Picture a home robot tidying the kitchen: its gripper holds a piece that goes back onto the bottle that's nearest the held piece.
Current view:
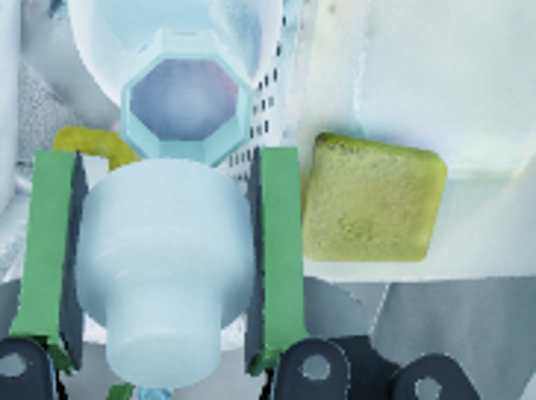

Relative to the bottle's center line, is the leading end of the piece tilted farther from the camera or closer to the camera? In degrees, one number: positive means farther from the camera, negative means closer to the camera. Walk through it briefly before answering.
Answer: If it were straight, the piece would be seen about 32° from end-on
It's seen about 44° from end-on
Its tail end leans 44 - 32 = 12° farther from the camera, so its leading end points closer to the camera
Answer: -12
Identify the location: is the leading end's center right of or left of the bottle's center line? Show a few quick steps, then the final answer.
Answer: Leading end at [165, 219], bottle at [186, 115]
Gap along the axis ≈ 10.1 mm
Pushed straight on, it lands at [165, 194]
Its miss has a component of 24.1 px left
Scale that way ≈ 4.73 px/mm
Offset = 24.1 / 4.73 = 5.1 mm
Answer: left
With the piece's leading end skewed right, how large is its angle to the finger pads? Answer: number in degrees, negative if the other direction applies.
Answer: 0
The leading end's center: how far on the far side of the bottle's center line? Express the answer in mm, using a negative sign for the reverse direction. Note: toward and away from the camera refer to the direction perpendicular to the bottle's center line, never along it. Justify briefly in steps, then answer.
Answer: Leading end at [165, 219], bottle at [186, 115]
Gap along the axis ≈ 10.1 mm
Pushed straight on, it lands at [165, 194]
Its miss has a component of 78.0 px farther from the camera
Scale that way ≈ 4.15 px/mm
Offset = 78.0 / 4.15 = 18.8 mm
Answer: +18.8
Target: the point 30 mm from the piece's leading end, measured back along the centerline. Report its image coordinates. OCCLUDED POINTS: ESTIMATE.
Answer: [164, 336]
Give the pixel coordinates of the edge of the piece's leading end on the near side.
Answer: [162, 154]
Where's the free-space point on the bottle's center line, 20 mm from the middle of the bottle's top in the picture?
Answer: [190, 159]
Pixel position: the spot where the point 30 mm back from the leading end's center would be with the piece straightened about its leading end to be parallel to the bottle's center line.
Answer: [165, 313]
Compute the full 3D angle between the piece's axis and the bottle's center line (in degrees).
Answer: 11 degrees
